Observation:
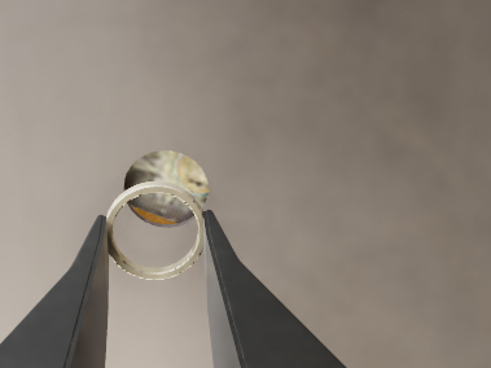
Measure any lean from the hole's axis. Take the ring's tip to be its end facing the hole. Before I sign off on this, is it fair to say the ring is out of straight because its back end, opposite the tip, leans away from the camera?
No
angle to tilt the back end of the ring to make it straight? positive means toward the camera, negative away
-6°
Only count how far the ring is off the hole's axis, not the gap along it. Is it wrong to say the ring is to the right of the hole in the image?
Yes
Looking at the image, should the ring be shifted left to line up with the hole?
No
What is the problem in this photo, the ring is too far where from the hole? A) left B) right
A
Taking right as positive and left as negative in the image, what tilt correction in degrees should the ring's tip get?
4°
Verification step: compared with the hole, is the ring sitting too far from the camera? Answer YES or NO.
NO
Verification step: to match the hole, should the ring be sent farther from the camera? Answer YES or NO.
YES
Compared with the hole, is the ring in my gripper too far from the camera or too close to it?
It's too close to the camera.
